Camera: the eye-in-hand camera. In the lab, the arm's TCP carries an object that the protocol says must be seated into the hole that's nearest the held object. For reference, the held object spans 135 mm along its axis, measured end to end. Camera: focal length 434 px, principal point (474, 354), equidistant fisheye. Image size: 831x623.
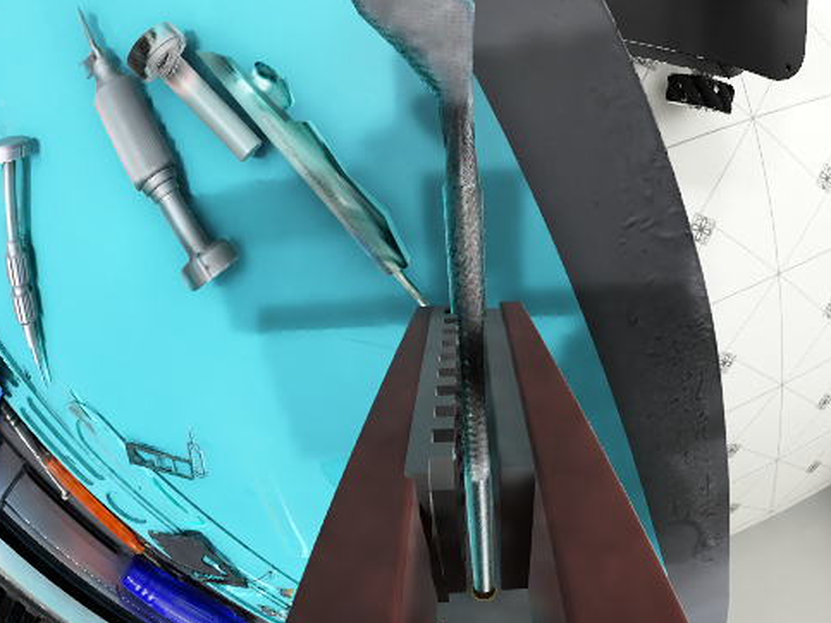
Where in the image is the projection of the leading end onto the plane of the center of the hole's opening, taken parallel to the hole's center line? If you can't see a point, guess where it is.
(483, 587)
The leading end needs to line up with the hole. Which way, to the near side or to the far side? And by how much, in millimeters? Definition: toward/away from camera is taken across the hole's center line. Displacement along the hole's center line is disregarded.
near side, 0.8 mm
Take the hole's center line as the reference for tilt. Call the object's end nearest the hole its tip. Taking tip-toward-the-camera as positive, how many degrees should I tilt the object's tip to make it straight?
-4 degrees
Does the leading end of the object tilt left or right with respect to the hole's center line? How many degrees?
right, 1 deg
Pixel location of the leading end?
(483, 585)
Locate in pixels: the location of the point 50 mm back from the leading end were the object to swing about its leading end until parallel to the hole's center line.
(483, 469)
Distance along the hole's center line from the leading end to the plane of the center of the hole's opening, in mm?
1.3 mm
